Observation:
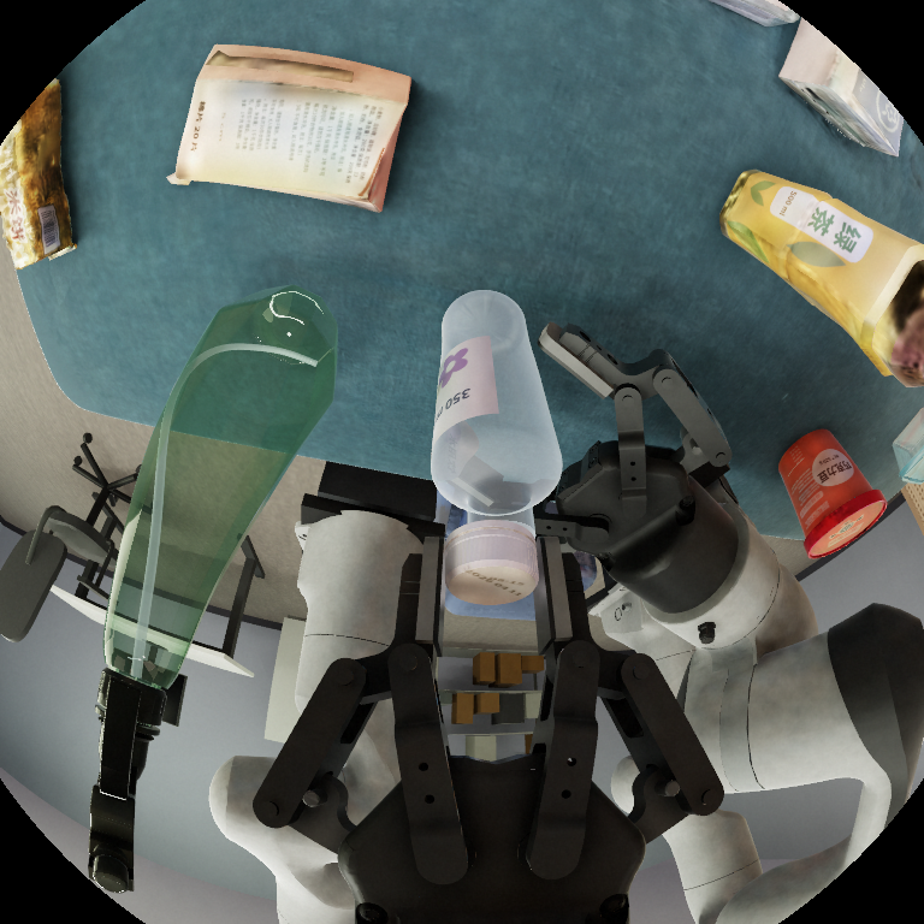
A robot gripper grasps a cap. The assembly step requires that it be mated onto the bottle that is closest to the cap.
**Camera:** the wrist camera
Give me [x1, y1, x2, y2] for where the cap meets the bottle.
[390, 460, 570, 640]
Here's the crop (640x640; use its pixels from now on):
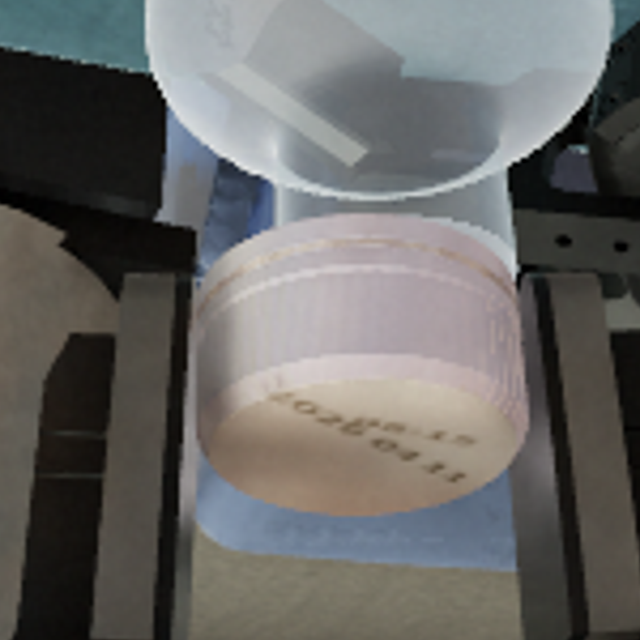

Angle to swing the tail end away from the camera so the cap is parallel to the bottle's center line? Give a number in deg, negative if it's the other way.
4.5

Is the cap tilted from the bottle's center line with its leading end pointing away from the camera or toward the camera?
Away

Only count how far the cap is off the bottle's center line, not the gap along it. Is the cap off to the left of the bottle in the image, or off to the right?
It's off to the left.

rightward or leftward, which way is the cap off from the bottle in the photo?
leftward

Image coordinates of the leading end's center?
[356, 306]

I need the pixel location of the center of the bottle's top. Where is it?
[397, 278]

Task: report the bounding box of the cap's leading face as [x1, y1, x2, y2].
[196, 212, 516, 384]

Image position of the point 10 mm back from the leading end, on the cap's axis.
[359, 391]

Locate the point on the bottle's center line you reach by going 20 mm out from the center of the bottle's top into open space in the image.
[405, 456]

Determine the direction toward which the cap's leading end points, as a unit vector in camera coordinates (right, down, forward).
[0.02, -0.71, 0.71]

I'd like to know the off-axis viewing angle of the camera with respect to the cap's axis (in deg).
57.4

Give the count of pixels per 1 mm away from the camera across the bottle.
4.7

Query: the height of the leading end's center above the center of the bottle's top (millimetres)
3

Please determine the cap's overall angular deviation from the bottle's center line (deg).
4.5
